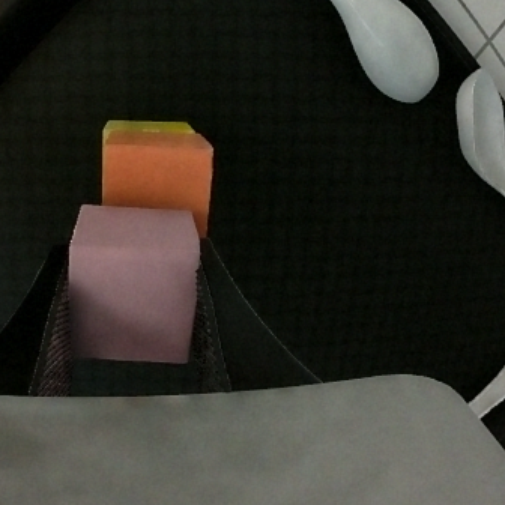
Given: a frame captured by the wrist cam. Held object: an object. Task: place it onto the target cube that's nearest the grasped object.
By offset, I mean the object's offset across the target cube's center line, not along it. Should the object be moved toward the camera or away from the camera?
toward the camera
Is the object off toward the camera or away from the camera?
away from the camera
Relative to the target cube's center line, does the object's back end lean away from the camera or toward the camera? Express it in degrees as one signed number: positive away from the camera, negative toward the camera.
3.9
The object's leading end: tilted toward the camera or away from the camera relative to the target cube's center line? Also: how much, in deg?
Toward, 3.9°
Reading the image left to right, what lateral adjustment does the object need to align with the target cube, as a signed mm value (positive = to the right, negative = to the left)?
+7.7 mm
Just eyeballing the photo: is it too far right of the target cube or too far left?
It's too far left.
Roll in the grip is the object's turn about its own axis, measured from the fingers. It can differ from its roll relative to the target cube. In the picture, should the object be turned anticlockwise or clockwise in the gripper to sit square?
anticlockwise
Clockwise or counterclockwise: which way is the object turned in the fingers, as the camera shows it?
clockwise
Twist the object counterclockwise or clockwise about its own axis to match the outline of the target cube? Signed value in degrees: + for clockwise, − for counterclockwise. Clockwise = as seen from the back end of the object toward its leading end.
-2.0
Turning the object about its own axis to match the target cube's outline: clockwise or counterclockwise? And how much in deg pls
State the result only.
Counterclockwise, 2.0°
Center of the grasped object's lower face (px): (132, 257)
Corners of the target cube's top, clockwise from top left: (103, 143), (214, 146), (207, 253), (101, 250)
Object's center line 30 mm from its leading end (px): (132, 301)
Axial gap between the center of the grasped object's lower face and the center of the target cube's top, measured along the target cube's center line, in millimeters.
Can't tell exactly from nearly end-on: about 0 to 16 mm. A side view would settle it.
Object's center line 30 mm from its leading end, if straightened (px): (130, 295)
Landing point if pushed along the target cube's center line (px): (133, 253)
